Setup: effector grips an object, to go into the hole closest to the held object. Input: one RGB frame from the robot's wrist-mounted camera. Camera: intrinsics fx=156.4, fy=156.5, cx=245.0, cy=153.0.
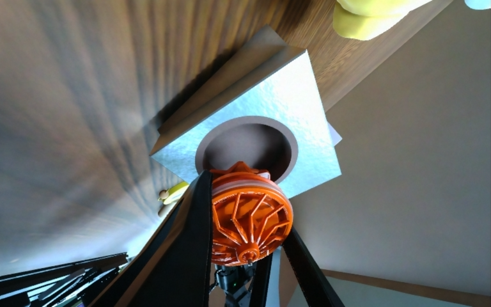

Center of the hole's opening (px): [248, 163]
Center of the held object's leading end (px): [236, 198]
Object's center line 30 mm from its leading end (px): [246, 243]
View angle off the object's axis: 40.4°
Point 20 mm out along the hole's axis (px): [254, 188]
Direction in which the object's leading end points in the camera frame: [-0.19, -0.40, 0.90]
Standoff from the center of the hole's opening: 1.41 cm
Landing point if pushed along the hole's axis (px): [234, 181]

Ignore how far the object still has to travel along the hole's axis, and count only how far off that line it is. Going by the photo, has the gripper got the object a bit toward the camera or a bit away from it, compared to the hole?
A bit away from the camera, 13.8 mm.

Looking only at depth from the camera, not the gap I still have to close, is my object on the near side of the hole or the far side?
It's on the far side.

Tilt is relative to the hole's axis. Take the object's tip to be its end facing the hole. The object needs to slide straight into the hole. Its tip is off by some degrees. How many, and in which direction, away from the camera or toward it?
13.7 degrees, away from the camera.

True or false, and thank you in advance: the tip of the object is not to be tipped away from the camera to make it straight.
True

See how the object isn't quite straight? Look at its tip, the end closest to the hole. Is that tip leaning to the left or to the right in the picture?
Left

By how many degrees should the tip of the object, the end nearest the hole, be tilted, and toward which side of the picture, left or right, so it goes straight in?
4.5° to the right
